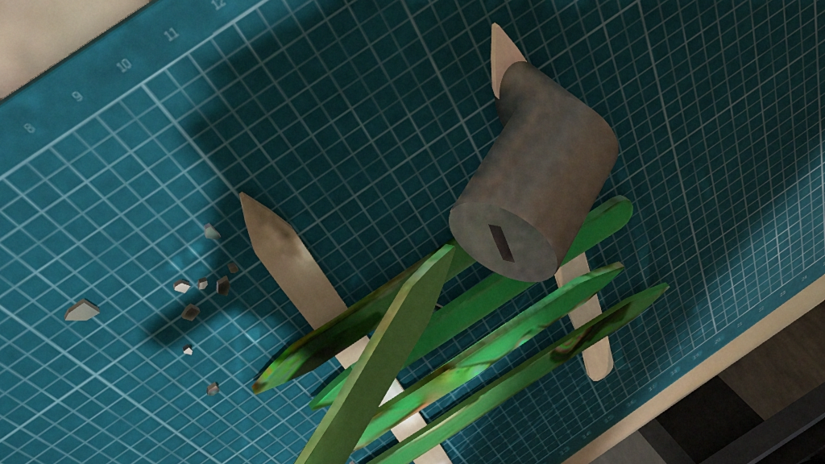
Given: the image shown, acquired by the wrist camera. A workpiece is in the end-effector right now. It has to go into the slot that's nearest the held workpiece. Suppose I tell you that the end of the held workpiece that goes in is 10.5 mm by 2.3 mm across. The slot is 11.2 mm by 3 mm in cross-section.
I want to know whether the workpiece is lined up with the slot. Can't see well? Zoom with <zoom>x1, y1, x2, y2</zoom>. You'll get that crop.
<zoom>240, 130, 540, 430</zoom>
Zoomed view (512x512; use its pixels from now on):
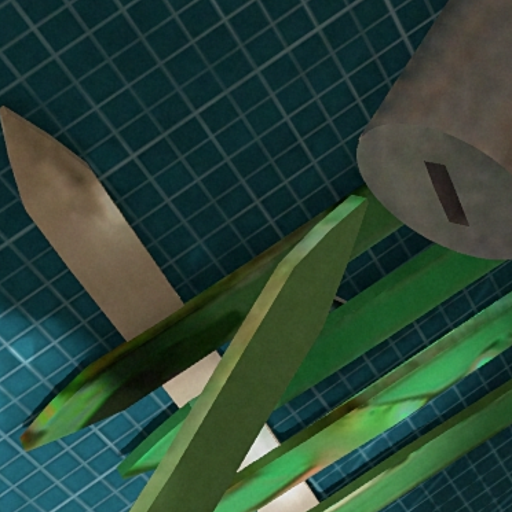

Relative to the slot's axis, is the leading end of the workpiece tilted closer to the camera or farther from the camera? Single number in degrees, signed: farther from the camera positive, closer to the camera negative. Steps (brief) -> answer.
If it were straight, the workpiece would be seen about 62° from end-on
It's seen about 60° from end-on
Its rear end leans 62 - 60 = 2° closer to the camera, so its leading end points farther from the camera
So: 2

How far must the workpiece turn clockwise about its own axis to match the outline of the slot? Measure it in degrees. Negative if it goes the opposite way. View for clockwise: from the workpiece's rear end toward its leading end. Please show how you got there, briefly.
Across its leading end, its midline runs from (352,196) to (368,200)
Matched to the slot, that would run from (352,196) to (368,200)
So it's rolled about 0°
So: 0

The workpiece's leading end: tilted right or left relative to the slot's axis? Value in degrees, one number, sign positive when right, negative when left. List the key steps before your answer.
Leading end at (360,198)
30 mm back along its center line: (227,409)
If it were straight, that would be at (225,411)
The difference has a component of 0.8 px right
At about 9.56 px/mm, that's 0.8 / 9.56 = 0.1 mm
Its rear end leans asin(0.1 / 30) = 0° that way
So: 0
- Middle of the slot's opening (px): (446,194)
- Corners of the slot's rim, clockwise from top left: (422,160), (445,165), (470,227), (448,221)
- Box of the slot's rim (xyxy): [422, 160, 470, 227]
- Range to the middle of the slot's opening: 15.5 cm
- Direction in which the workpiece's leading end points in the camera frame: [0.49, -0.73, 0.49]
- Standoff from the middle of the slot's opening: 5.7 mm
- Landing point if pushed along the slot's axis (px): (383,162)
